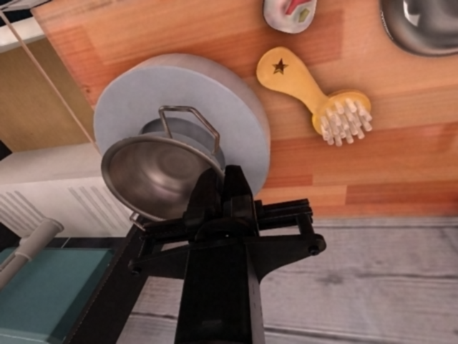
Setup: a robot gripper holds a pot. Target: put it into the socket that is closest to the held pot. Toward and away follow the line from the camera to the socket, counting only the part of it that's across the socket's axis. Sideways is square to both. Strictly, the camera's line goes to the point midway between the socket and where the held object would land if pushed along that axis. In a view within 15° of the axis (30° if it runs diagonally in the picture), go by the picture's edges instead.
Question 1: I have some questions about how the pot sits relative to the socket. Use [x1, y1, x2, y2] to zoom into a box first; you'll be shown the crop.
[70, 80, 250, 260]
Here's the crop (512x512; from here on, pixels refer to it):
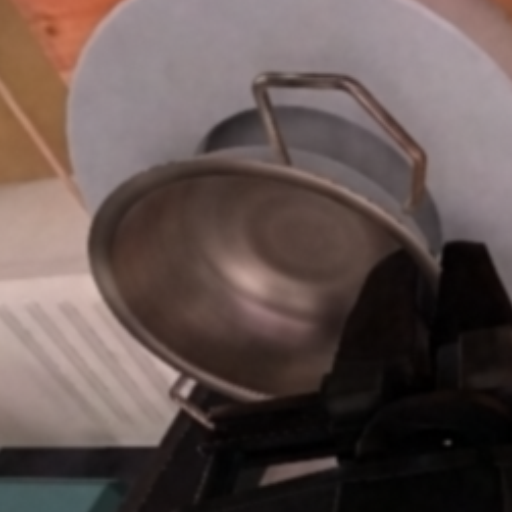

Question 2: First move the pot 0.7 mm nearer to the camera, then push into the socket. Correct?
No. That move goes the wrong way. Tilt the pot's back end 4 degrees to the left and 2 degrees nearer to the camera, pivoting on its leading end. Move the pot 0.7 mm further from the camera. Then push it straight in.
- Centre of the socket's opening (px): [314, 226]
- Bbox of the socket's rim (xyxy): [186, 106, 442, 319]
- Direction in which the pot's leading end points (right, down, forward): [0.11, -0.69, 0.72]
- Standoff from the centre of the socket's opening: 6.0 mm
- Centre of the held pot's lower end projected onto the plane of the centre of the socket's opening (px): [314, 224]
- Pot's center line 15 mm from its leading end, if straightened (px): [290, 269]
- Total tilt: 5 degrees
